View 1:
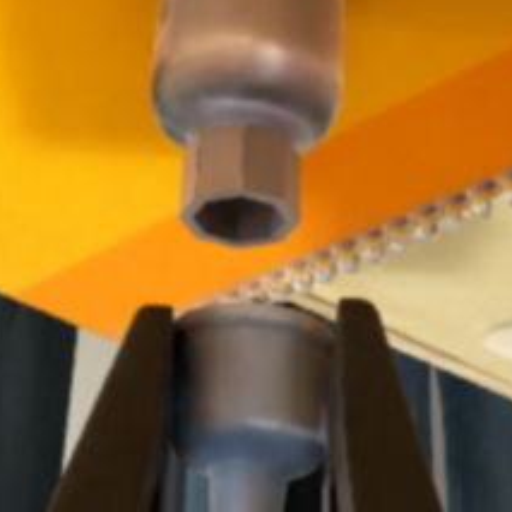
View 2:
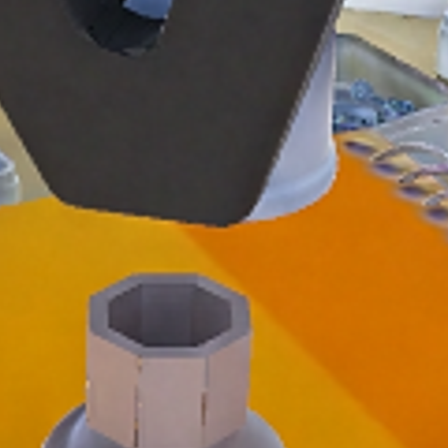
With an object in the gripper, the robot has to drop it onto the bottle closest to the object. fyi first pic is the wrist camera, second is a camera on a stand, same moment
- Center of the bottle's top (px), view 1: (239, 220)
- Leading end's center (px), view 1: (250, 335)
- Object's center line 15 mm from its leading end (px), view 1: (245, 477)
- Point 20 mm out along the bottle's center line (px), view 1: (231, 397)
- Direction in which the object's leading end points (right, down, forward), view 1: [0.08, -0.85, 0.52]
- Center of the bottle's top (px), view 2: (170, 314)
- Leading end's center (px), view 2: (219, 169)
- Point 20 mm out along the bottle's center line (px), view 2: (181, 76)
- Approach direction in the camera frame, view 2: [-0.10, 0.90, 0.43]
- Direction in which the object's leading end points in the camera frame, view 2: [-0.10, 0.90, 0.43]
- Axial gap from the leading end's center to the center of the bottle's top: 12.1 mm
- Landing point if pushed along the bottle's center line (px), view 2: (212, 310)
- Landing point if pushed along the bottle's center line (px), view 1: (254, 233)
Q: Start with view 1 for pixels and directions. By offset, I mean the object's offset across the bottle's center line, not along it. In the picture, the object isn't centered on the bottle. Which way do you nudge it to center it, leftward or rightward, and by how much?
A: Leftward, 1.7 mm
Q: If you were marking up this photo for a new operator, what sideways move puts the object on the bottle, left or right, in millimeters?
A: Left, 1.7 mm
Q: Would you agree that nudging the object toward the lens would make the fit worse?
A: No
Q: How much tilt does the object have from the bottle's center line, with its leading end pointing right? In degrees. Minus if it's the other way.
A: 0
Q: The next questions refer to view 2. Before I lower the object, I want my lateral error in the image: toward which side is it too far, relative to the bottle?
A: The right.
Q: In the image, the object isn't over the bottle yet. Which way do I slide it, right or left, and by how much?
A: Left, 3.1 mm
